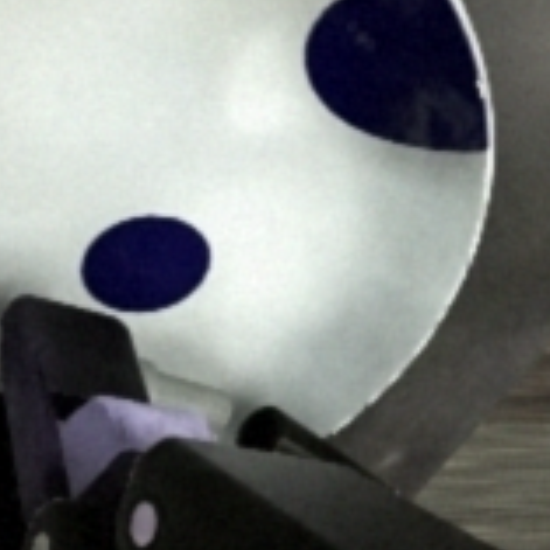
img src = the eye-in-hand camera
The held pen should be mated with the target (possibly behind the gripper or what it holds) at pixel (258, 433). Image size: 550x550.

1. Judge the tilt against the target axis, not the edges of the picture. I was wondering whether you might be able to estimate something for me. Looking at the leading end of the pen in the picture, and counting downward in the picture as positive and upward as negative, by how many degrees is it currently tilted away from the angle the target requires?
-15°
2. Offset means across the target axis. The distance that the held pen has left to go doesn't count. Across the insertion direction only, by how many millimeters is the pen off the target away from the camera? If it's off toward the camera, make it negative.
+6 mm
